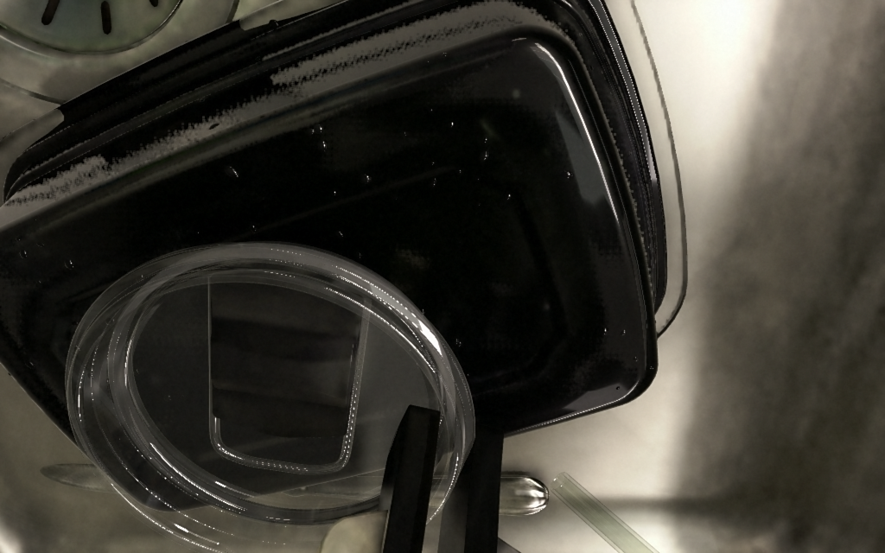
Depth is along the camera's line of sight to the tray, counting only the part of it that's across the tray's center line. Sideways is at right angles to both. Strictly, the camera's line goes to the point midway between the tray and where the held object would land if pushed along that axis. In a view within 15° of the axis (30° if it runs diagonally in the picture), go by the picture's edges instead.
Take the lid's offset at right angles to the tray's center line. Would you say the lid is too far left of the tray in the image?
No
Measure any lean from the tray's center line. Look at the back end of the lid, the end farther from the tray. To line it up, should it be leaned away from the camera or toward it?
Away
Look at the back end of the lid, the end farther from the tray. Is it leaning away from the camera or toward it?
Toward it
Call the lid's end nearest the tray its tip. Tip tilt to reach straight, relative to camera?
4° toward the camera.
